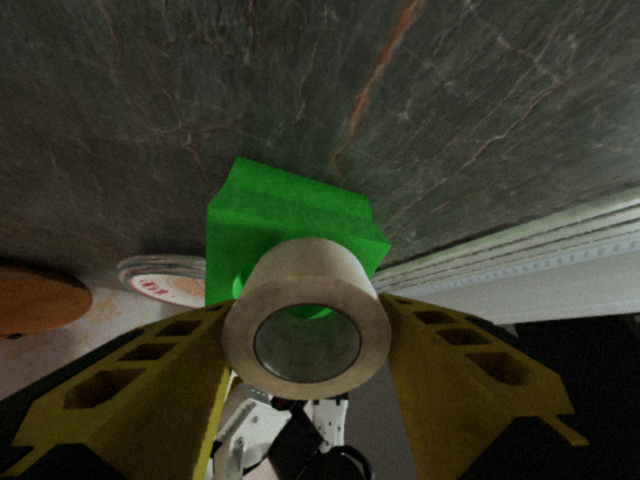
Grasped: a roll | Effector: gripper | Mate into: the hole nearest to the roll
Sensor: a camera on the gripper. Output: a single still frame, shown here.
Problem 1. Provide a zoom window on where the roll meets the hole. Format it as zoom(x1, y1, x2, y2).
zoom(190, 150, 460, 420)
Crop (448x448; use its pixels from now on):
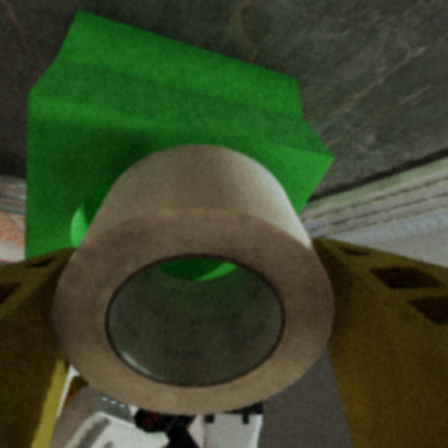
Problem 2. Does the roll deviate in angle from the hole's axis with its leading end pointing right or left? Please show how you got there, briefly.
Leading end at (197, 233)
30 mm back along its center line: (196, 305)
If it were straight, that would be at (209, 320)
The difference has a component of 12.8 px left
At about 3.82 px/mm, that's 12.8 / 3.82 = 3.4 mm
Its tail end leans asin(3.4 / 30) = 7° that way, so its leading end points right
So: Right
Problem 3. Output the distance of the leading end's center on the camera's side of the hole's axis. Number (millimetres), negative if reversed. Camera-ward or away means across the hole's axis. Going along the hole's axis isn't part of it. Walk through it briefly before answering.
Leading end at (197, 233), hole at (162, 236)
Gap along the axis ≈ 11.9 mm
Pushed straight in, it lands at (194, 209)
Its miss has a component of 24.0 px toward the camera
Scale that way ≈ 1.8 px/mm
Offset = 24.0 / 1.8 = 13.3 mm
So: 13.3
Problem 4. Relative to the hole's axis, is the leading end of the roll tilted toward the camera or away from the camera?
Away
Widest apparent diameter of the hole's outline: 174 px
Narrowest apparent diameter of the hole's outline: 117 px
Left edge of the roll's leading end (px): (101, 237)
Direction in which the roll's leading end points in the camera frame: [-0.04, -0.36, 0.93]
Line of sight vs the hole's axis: 49°
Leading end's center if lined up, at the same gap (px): (162, 262)
